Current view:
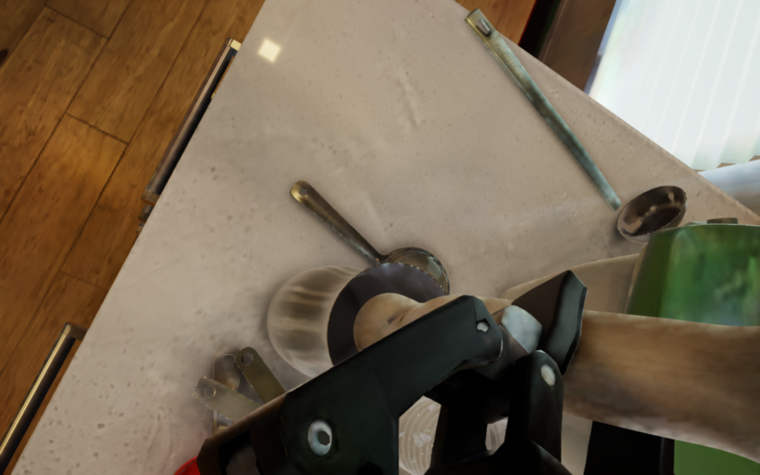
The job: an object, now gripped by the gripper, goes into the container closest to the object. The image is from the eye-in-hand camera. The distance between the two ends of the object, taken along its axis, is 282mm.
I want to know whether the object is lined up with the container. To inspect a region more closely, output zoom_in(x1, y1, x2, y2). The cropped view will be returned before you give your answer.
zoom_in(270, 210, 520, 460)
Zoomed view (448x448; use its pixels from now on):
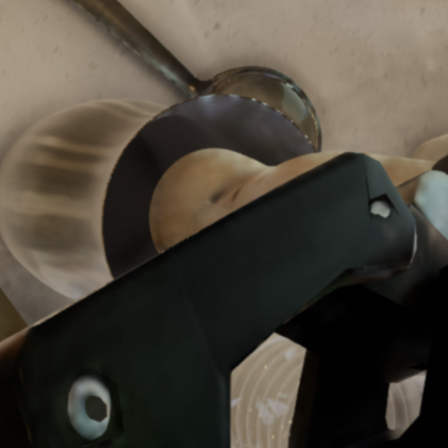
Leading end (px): [212, 215]
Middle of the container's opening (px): [222, 219]
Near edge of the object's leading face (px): [149, 206]
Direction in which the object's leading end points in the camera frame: [-0.29, 0.09, 0.95]
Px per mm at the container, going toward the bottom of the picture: 3.2
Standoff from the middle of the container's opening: 2.9 mm
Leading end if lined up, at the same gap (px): [226, 220]
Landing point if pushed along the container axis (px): [209, 215]

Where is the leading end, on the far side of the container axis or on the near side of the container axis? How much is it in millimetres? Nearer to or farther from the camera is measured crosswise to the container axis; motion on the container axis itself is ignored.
4.9 mm to the near side

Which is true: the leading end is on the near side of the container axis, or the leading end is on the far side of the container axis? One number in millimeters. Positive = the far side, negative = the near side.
-4.9

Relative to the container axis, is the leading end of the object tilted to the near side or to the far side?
Far side

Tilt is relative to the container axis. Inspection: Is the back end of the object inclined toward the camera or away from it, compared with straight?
The back end is inclined 6° toward the camera.
